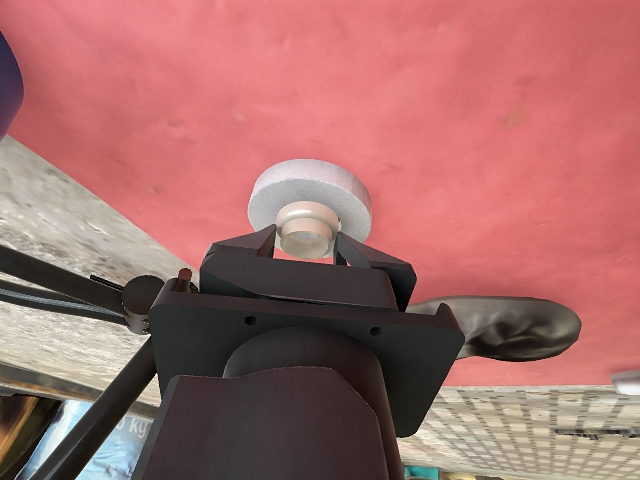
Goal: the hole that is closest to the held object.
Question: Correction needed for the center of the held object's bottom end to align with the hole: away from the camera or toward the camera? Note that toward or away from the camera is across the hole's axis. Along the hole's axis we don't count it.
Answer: away
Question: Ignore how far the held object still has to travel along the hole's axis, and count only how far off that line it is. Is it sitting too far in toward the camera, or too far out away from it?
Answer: Too far in toward the camera
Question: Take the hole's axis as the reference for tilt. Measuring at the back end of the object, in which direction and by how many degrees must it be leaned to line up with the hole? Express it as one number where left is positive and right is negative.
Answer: +4°
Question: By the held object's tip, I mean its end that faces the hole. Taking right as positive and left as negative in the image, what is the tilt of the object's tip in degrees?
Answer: -4°
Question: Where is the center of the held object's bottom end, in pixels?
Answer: (307, 221)
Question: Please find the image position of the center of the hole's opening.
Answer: (308, 224)
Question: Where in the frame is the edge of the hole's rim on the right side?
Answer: (340, 229)
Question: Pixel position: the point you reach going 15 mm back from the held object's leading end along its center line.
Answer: (306, 241)
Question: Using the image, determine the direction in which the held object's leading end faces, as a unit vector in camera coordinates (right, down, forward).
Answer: [0.04, -0.82, 0.58]
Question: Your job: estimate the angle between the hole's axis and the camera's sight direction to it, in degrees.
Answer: 52°
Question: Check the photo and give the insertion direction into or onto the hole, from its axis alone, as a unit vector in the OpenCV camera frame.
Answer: [0.11, -0.80, 0.59]
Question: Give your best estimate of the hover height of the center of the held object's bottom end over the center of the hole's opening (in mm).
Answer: 8.7 mm
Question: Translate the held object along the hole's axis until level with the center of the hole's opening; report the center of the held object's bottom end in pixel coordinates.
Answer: (309, 211)
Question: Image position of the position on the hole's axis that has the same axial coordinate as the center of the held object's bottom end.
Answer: (306, 234)
